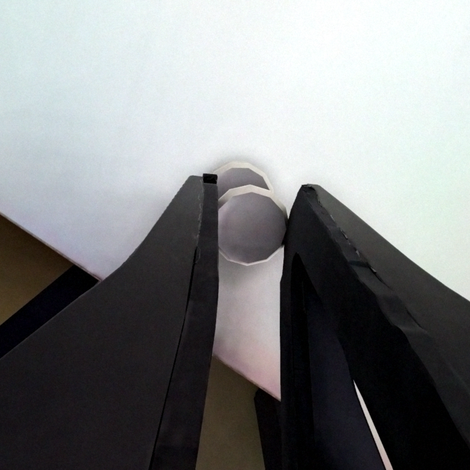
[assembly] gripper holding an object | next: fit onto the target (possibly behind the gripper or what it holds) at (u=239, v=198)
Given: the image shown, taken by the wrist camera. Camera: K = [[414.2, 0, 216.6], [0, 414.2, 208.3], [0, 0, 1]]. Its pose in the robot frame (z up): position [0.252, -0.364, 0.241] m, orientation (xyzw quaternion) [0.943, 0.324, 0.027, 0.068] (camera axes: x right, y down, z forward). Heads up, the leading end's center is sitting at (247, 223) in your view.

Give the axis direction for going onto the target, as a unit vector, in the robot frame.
[0.00, 0.00, -1.00]
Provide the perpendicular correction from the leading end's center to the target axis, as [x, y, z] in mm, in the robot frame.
[-3.4, 2.4, 0.0]
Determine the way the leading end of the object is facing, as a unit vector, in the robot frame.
[-0.04, 0.02, -1.00]
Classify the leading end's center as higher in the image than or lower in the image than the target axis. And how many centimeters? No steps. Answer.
0.40 cm lower
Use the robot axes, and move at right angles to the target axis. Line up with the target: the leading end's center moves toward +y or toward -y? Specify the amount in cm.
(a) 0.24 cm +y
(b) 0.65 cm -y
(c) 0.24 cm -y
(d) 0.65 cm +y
a
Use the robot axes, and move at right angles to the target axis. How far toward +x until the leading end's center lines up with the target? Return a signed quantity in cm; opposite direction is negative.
-0.34
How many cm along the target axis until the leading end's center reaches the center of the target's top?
Unclear from nearly end-on: roughly 0.70 to 1.80 cm. A look from the side would settle it.
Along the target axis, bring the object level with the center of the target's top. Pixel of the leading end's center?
(244, 216)
